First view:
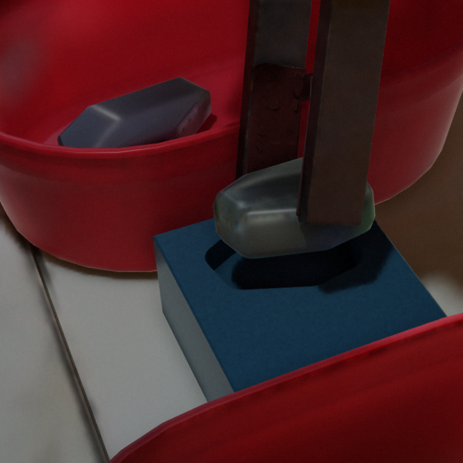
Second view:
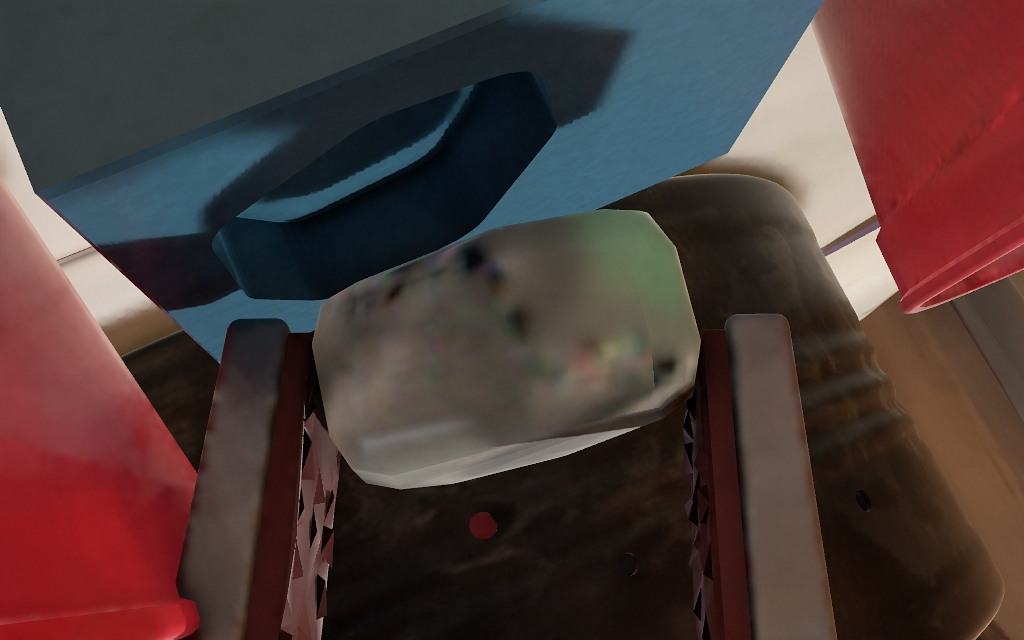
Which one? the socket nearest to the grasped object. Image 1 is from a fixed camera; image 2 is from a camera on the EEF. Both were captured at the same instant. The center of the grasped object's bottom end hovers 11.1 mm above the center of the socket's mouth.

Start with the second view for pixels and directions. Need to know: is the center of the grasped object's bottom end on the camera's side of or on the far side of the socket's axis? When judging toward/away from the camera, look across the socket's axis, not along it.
camera's side
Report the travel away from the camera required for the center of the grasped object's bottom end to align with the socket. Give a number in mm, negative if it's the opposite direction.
2
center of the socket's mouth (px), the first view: (283, 253)
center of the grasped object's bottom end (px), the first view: (296, 233)
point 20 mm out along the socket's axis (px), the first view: (281, 203)
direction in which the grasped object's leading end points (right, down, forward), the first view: [0.14, 0.85, 0.51]
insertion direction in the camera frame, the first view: [0.06, 0.75, 0.66]
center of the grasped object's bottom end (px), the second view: (487, 280)
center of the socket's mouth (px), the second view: (395, 207)
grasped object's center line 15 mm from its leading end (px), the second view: (523, 432)
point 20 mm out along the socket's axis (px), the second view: (478, 389)
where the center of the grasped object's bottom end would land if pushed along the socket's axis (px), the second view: (441, 179)
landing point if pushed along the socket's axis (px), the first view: (297, 260)
